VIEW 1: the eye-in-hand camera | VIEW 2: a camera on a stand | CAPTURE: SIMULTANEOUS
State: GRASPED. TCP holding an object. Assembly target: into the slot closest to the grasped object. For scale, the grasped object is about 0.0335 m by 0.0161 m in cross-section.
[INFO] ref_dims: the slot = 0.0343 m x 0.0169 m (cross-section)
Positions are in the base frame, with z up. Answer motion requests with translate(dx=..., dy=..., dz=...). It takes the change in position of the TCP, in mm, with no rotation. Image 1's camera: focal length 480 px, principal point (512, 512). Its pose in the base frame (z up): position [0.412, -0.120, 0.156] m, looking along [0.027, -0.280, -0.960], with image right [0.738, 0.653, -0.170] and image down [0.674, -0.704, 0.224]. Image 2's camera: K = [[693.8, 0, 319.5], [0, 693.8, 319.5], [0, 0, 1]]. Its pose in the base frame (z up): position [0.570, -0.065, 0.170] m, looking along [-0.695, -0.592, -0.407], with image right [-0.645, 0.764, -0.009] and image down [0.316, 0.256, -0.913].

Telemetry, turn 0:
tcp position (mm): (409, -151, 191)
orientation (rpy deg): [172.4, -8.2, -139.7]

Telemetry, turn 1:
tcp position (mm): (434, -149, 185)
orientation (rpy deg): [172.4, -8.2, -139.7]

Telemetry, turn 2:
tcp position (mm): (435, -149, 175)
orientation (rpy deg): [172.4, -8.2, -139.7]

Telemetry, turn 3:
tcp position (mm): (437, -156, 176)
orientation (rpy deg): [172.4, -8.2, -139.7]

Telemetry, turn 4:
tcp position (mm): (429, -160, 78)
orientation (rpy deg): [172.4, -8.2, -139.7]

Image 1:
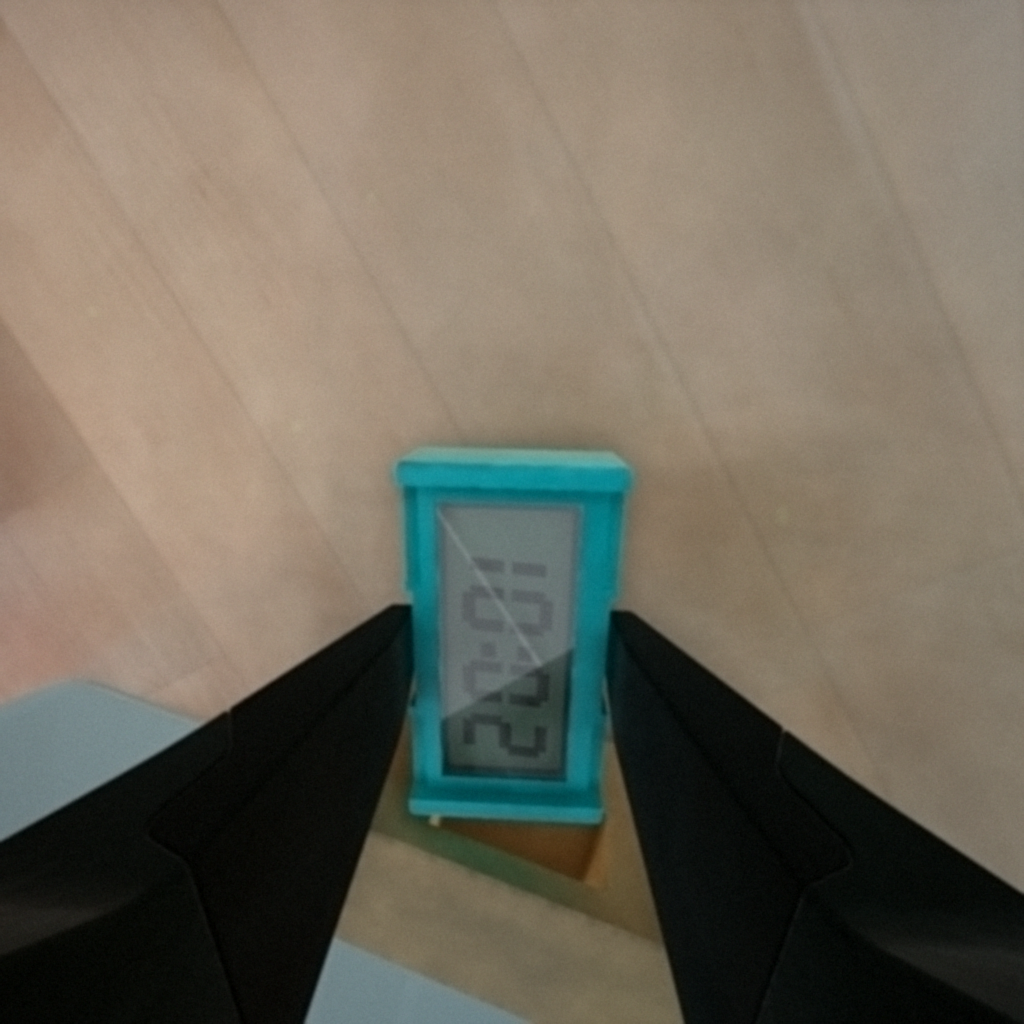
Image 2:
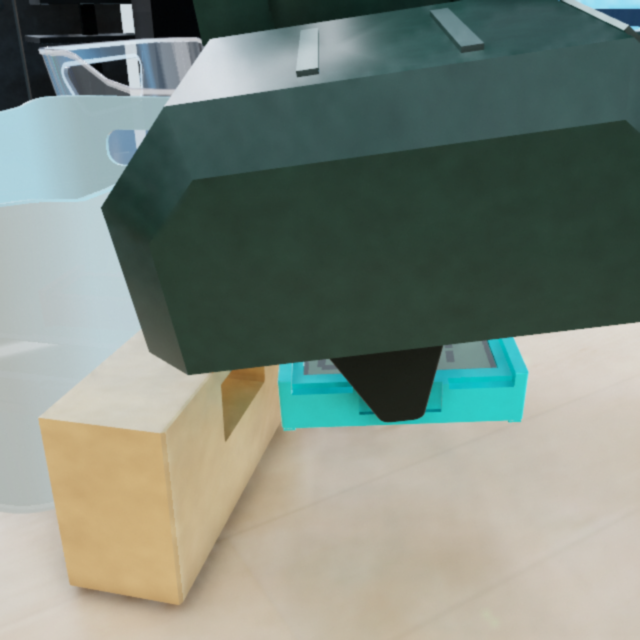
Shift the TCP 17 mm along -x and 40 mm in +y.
translate(dx=-17, dy=40, dz=0)

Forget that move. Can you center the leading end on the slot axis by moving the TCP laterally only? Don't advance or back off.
translate(dx=5, dy=2, dz=-2)

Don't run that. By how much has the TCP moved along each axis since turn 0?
(20, -9, -113)
